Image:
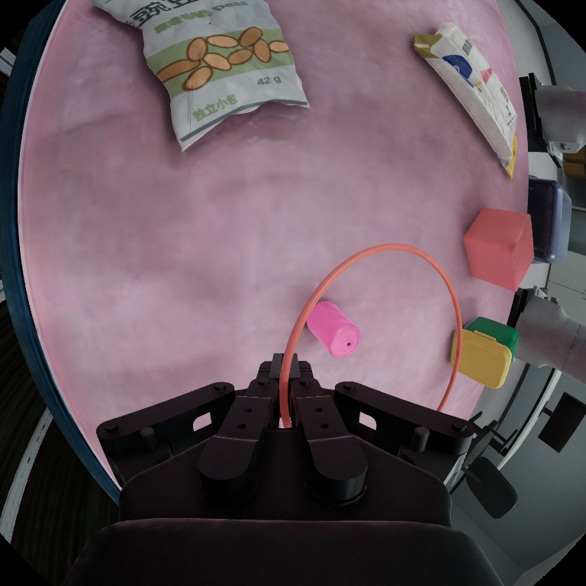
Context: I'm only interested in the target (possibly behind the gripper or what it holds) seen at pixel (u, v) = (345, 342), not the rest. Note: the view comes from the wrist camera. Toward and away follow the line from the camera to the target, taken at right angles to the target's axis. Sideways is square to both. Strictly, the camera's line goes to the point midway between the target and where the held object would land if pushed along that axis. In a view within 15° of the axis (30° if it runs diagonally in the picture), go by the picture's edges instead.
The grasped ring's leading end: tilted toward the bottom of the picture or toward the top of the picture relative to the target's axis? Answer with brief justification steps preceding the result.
Leading end at x=394, y=368
10 mm back along its center line: x=406, y=373
If it were straight, that would be at x=405, y=377
The difference has a component of 4.1 px toward the top of the picture
At about 1.78 px/mm, that's 4.1 / 1.78 = 2.3 mm
Its rear end leans asin(2.3 / 10) = 13° that way, so its leading end points toward the bottom of the picture
So: Down
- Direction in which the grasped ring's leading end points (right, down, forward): [-0.39, -0.04, 0.92]
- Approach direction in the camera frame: [-0.35, -0.30, 0.89]
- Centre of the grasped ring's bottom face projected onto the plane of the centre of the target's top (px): x=351, y=334
